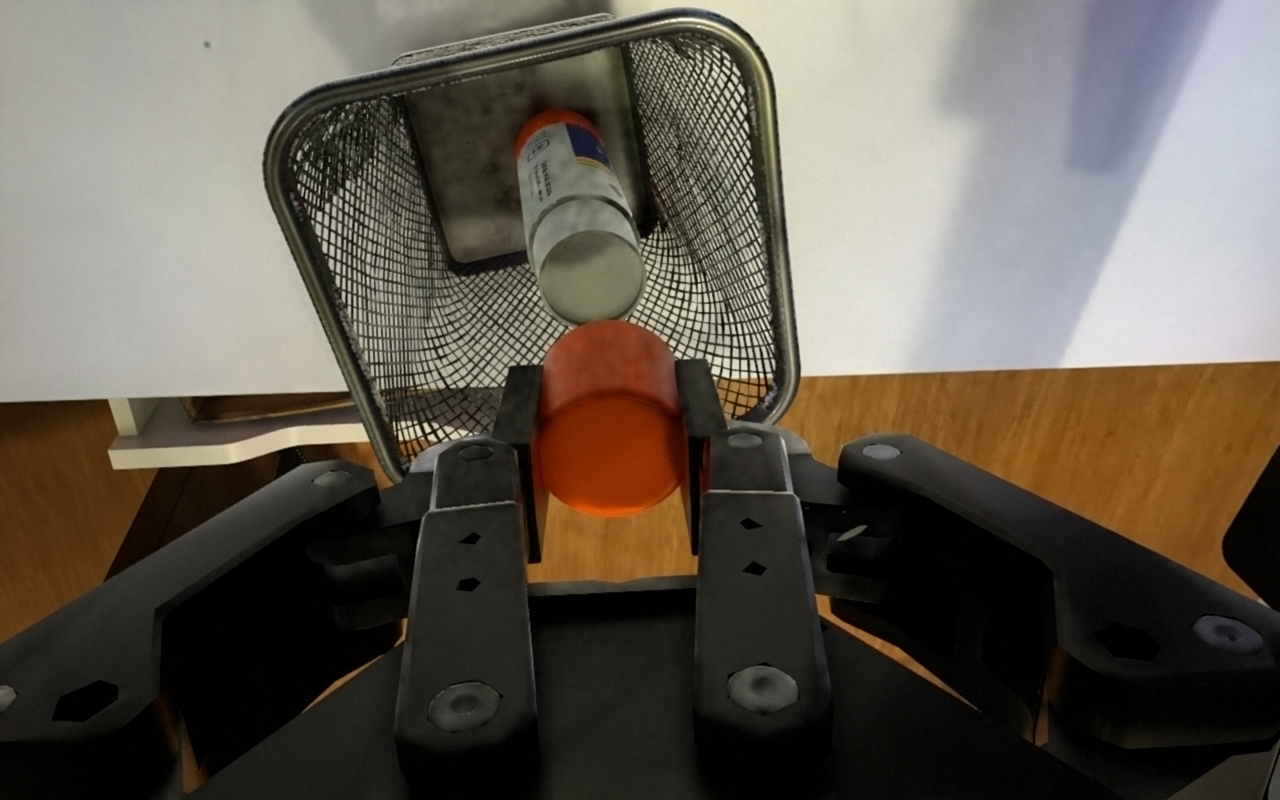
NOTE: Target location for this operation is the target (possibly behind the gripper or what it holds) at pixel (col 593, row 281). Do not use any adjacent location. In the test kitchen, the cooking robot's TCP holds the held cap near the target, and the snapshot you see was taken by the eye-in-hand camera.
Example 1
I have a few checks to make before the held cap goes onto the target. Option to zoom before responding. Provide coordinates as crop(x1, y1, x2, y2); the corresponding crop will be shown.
crop(410, 170, 810, 570)
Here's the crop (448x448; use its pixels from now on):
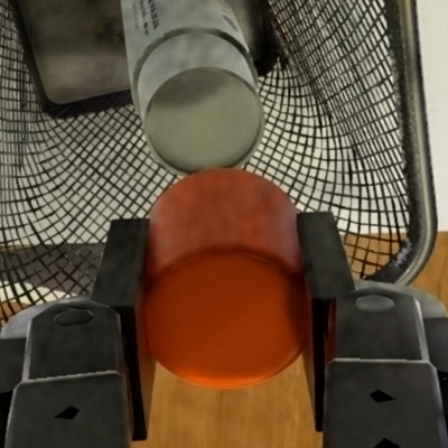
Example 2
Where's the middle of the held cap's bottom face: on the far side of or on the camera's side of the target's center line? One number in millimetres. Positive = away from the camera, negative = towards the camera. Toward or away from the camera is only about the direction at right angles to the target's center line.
7.6
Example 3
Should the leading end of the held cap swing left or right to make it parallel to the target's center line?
left
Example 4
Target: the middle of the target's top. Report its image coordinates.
(205,124)
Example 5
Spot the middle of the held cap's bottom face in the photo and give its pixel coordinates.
(224,237)
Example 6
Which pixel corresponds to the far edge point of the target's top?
(218,178)
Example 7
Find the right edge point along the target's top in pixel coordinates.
(264,110)
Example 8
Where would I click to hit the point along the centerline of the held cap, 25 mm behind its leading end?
(227,322)
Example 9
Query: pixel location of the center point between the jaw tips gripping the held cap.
(226,267)
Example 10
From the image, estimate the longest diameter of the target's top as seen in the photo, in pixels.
122 px
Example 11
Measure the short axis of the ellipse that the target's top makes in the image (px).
110 px
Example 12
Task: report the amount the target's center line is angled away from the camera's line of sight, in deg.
25°
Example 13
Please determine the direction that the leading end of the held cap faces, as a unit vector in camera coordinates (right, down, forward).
[-0.05, -0.53, 0.84]
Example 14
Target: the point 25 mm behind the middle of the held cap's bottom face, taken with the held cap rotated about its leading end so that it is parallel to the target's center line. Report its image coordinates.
(244,319)
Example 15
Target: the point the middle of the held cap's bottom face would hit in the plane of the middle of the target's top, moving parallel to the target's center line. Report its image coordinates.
(205,160)
